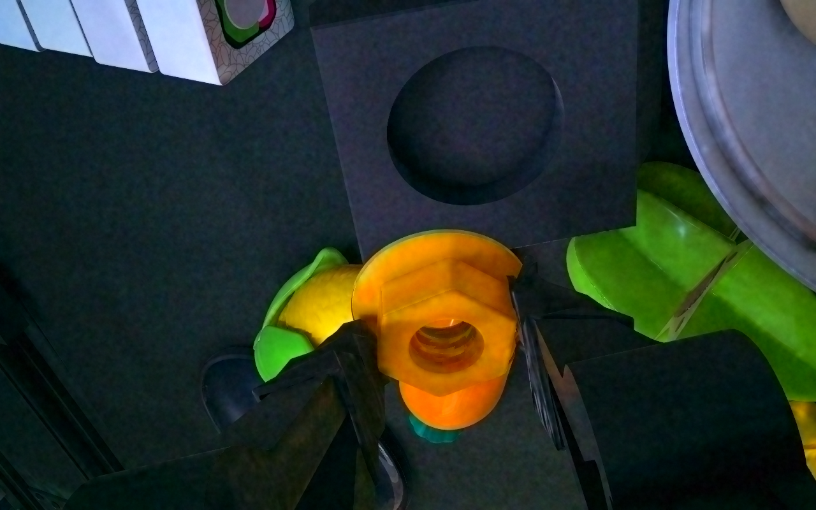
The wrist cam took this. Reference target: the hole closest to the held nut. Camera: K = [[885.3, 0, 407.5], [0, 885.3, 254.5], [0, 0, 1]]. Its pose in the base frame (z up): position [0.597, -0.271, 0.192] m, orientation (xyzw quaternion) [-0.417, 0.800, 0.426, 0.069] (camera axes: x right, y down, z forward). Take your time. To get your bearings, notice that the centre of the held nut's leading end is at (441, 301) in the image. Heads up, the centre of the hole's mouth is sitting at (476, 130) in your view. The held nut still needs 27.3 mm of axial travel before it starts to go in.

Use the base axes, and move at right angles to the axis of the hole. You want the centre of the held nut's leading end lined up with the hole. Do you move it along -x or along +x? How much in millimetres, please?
+x, 9 mm

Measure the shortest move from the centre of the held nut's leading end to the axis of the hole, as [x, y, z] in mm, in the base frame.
[9.0, -20.3, -8.5]

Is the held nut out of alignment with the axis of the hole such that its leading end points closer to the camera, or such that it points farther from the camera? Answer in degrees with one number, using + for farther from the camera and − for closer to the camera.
-1.0

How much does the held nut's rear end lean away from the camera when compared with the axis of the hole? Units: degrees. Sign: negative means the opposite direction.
1.0

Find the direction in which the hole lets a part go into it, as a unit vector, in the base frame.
[0.31, 0.48, -0.82]

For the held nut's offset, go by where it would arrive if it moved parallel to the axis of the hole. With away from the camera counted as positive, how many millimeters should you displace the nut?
-18 mm
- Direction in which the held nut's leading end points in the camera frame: [-0.05, -0.63, 0.78]
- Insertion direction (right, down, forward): [-0.11, -0.60, 0.80]
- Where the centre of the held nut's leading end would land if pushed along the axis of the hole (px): (423, 220)
